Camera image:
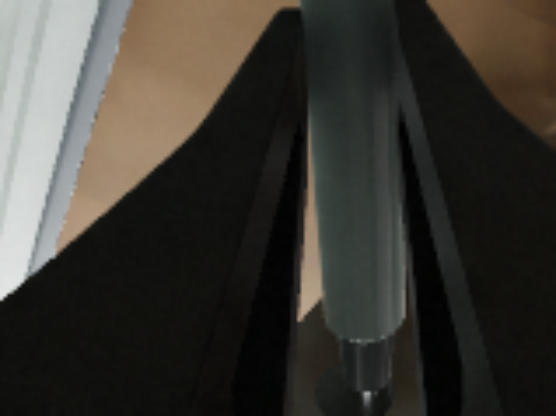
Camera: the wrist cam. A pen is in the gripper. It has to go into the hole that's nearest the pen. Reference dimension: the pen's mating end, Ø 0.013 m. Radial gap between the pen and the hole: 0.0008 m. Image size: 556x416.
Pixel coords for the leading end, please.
[368, 404]
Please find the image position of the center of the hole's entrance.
[354, 392]
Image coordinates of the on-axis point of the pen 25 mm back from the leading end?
[364, 311]
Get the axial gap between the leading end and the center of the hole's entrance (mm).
4.7
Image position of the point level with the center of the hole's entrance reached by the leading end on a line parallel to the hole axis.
[369, 412]
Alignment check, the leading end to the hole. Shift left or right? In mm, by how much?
2.4 mm left
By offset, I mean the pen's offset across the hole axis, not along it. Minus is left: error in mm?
2.4 mm
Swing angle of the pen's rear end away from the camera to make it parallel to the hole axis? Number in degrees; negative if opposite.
-19.2
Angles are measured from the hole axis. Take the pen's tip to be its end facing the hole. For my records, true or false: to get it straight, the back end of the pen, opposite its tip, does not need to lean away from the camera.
True
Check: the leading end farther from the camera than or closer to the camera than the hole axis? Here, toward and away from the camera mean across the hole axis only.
closer
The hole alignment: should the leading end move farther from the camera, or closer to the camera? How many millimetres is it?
4.7 mm farther
